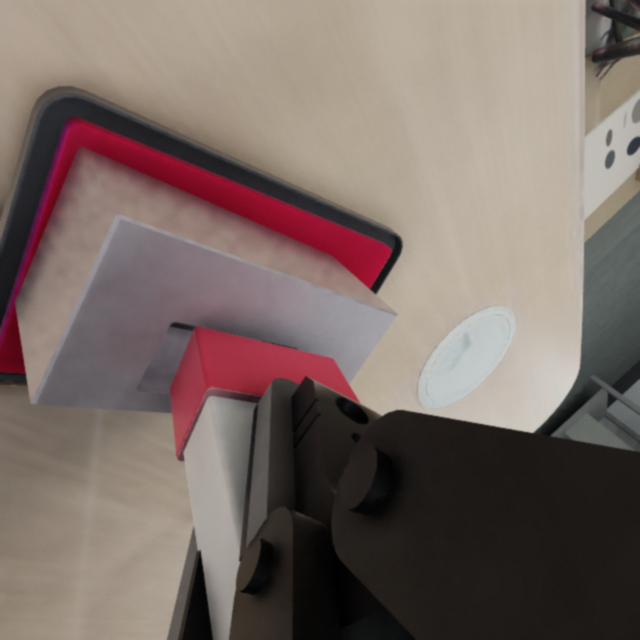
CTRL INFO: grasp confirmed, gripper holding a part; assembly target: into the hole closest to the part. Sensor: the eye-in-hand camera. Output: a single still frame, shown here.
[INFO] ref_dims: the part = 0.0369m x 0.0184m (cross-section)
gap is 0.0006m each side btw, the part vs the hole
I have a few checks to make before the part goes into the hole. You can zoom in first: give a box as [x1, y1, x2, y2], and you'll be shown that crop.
[10, 170, 390, 550]
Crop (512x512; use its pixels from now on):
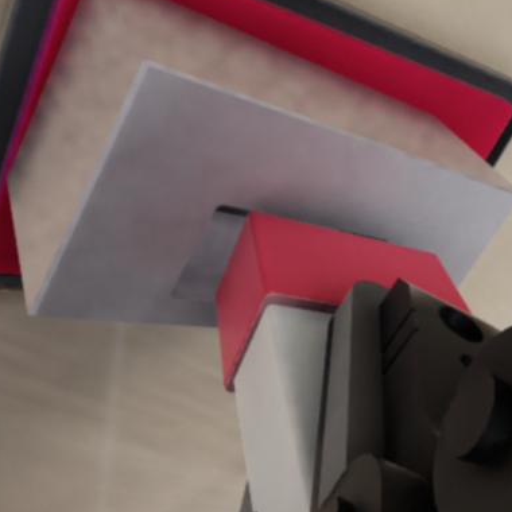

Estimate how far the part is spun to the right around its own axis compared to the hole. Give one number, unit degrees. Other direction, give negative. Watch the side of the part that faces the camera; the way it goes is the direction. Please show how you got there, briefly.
Across its leading end, its midline runs from [230, 254] to [417, 291]
Matched to the hole, that would run from [235, 244] to [412, 300]
So it's rolled about 7° to the left
Final answer: -7

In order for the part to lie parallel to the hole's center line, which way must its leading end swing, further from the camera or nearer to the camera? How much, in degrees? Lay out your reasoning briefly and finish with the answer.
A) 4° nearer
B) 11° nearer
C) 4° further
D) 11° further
Leading end at [331, 274]
10 mm back along its center line: [343, 309]
If it were straight, that would be at [356, 311]
The difference has a component of 6.9 px nearer to the camera
At about 3.58 px/mm, that's 6.9 / 3.58 = 1.9 mm
Its back end leans asin(1.9 / 10) = 11° that way, so its leading end points further from the camera
Final answer: B

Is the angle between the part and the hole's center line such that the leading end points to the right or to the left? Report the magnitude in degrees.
right, 9°

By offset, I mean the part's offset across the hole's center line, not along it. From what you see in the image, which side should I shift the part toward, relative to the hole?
The left

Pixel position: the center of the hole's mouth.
[289, 266]

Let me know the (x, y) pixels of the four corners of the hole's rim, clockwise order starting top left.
[218, 203], [390, 240], [343, 314], [168, 298]

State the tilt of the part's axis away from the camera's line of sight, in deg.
39°

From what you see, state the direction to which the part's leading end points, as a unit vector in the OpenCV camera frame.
[-0.32, -0.50, 0.81]

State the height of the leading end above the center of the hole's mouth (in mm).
5.9 mm

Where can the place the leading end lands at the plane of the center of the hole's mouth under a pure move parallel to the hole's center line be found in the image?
[318, 254]
